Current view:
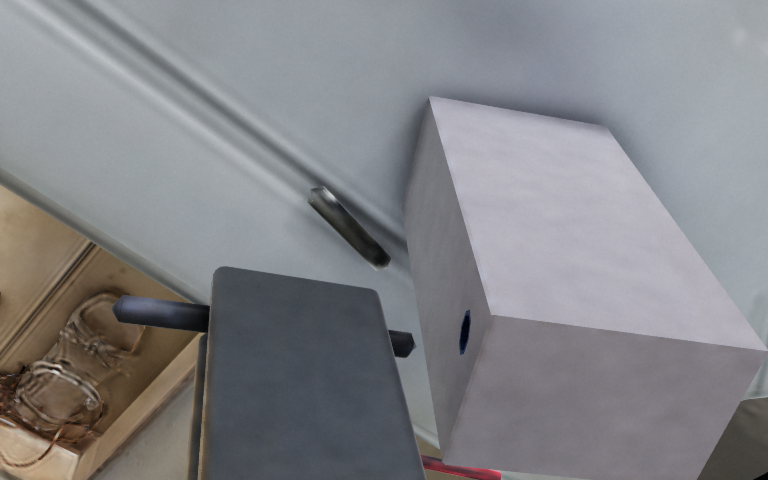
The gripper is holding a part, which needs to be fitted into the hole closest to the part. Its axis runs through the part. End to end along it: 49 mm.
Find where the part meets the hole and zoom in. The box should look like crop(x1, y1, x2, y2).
crop(390, 280, 500, 390)
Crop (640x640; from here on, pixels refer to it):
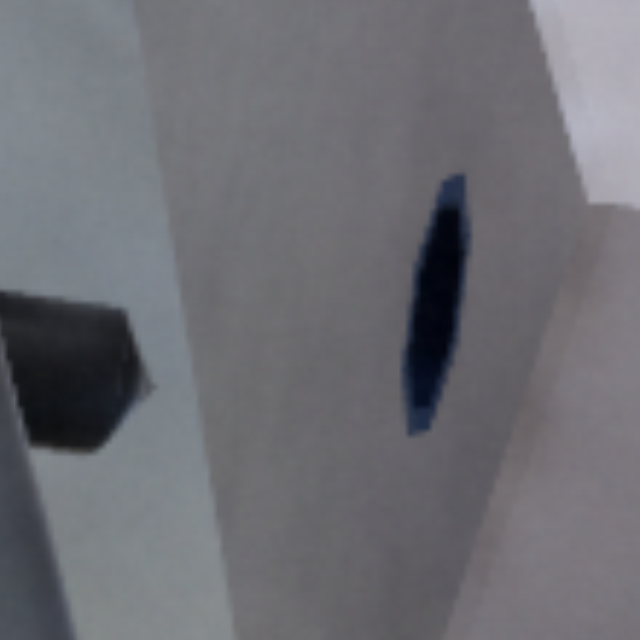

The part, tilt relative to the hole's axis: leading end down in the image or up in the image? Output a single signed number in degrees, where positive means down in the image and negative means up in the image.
0.3

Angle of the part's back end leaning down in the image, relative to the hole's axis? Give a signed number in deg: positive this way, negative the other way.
-0.3

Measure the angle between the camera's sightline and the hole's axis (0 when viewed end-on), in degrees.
74.6°

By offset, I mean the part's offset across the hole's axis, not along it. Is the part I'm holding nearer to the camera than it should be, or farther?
It's farther than it should be.

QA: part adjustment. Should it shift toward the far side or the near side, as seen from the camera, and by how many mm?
Near side, 7.4 mm

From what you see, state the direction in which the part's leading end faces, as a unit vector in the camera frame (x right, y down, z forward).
[0.95, 0.16, 0.27]

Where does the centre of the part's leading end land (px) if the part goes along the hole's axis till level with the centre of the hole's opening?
(354, 412)

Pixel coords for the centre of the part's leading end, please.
(155, 387)

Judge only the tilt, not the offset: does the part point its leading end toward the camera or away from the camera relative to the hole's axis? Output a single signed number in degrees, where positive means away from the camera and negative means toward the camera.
6.9

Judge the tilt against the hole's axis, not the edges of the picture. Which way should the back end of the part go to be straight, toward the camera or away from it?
Away from the camera, by 6.9°.

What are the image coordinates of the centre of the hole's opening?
(435, 305)

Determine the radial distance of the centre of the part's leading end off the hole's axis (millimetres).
8.0 mm
